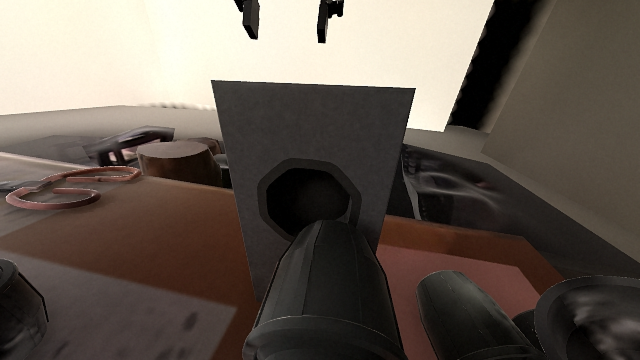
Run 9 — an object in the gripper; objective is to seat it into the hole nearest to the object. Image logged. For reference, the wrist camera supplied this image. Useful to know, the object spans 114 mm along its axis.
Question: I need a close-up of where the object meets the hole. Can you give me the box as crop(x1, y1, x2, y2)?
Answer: crop(170, 50, 480, 360)
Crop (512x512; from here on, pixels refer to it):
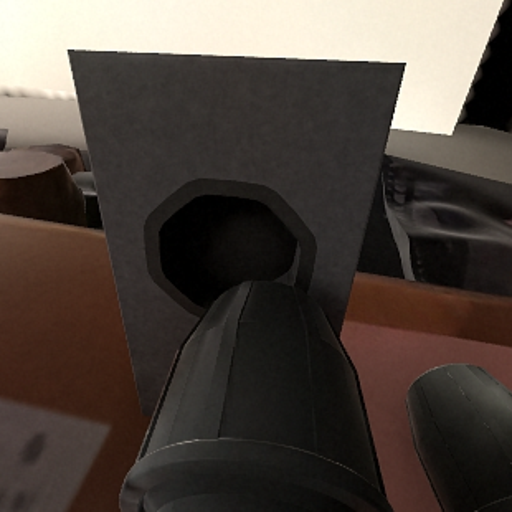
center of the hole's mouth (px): [227, 260]
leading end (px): [267, 323]
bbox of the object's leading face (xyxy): [210, 277, 325, 361]
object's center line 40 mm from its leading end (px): [256, 489]
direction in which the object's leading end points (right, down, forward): [0.11, -0.46, 0.88]
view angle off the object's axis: 47 deg
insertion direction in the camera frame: [0.11, -0.45, 0.89]
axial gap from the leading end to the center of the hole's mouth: 5.6 mm
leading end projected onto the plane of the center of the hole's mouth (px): [268, 309]
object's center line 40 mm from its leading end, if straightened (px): [255, 488]
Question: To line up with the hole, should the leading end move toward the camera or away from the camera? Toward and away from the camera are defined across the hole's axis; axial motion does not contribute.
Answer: toward
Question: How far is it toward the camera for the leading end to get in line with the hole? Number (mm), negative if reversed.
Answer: +16.3
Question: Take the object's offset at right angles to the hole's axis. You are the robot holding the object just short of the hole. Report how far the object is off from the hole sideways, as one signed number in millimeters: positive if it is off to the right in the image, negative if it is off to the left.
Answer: +14.4 mm
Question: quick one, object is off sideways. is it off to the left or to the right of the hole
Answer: to the right
